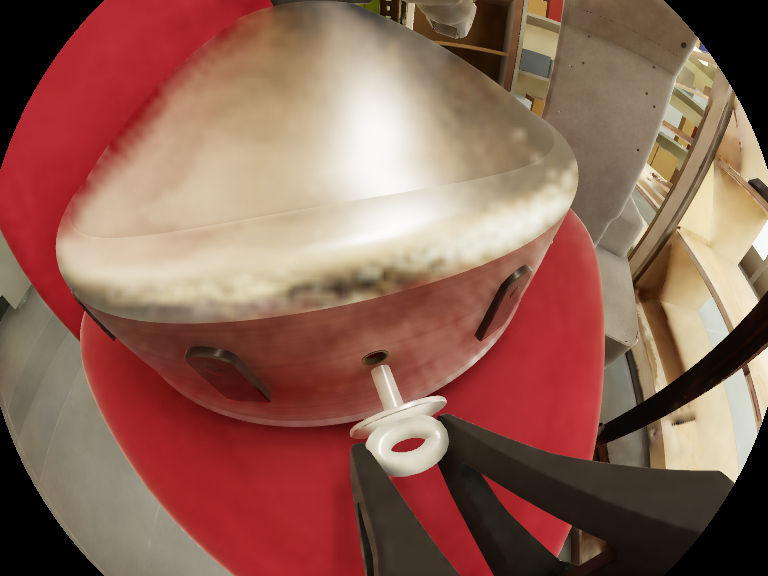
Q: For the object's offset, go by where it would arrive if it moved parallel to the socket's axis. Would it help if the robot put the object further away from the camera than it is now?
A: No
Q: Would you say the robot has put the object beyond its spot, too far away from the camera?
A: Yes
